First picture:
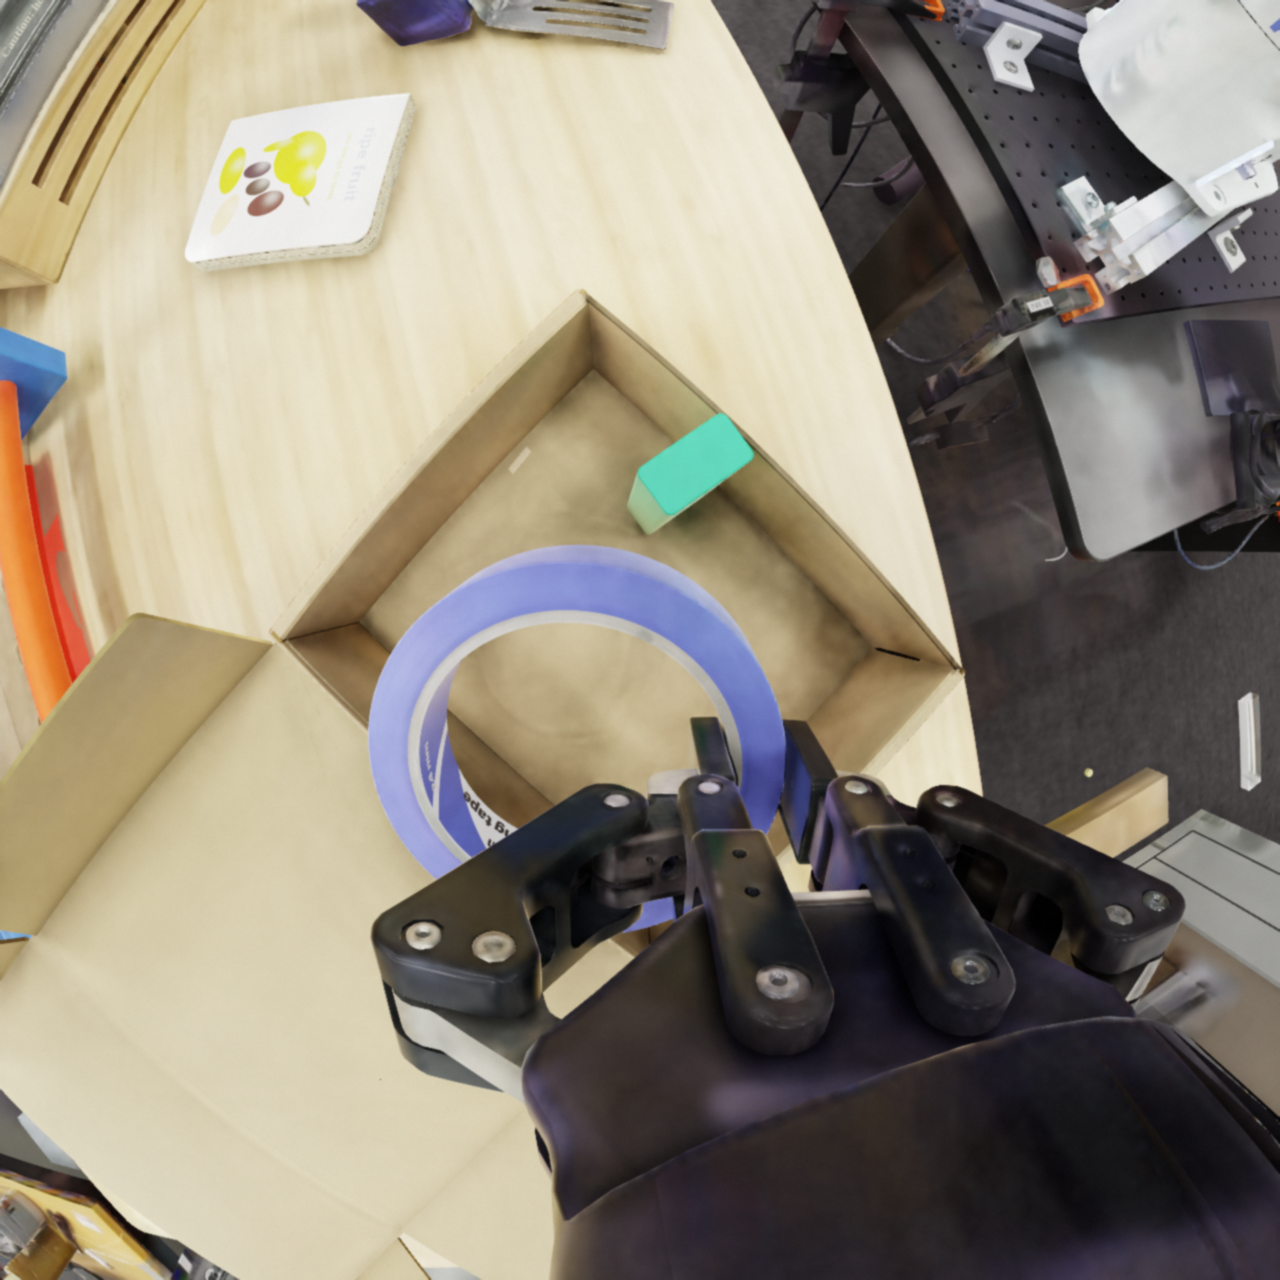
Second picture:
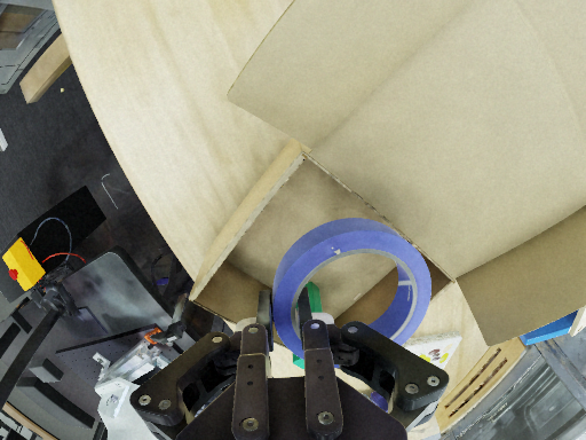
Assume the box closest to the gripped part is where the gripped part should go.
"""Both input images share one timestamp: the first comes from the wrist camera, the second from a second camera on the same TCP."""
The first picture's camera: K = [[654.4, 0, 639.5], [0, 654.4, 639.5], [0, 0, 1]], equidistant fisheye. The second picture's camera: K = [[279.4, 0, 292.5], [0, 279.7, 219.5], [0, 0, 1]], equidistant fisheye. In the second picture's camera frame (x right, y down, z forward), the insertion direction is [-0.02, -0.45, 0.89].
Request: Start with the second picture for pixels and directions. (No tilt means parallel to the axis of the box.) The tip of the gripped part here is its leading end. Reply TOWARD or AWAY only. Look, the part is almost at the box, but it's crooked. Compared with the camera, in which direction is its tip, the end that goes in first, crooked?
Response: AWAY
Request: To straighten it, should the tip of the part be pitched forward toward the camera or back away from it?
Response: The tip should be pitched forward toward the camera.
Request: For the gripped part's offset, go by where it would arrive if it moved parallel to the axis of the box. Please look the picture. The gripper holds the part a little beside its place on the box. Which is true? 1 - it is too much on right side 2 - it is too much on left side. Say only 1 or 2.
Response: 1
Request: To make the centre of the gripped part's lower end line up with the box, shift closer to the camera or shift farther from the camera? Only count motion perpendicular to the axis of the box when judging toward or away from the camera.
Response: farther
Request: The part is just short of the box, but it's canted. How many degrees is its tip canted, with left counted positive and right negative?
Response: +4°
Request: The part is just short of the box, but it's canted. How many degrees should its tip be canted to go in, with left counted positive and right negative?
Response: -4°
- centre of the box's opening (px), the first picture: (621, 654)
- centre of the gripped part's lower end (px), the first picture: (581, 732)
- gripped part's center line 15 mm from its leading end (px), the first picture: (576, 757)
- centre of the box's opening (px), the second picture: (329, 295)
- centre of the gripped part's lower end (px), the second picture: (347, 289)
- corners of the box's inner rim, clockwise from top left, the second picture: (306, 156), (452, 280), (339, 368), (193, 299)
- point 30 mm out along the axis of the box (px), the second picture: (334, 324)
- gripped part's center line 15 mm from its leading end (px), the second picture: (352, 301)
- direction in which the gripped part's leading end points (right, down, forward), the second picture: [-0.05, -0.27, 0.96]
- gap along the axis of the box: 16.6 mm
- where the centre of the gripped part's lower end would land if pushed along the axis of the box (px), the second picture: (343, 274)
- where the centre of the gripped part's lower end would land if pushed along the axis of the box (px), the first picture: (583, 719)
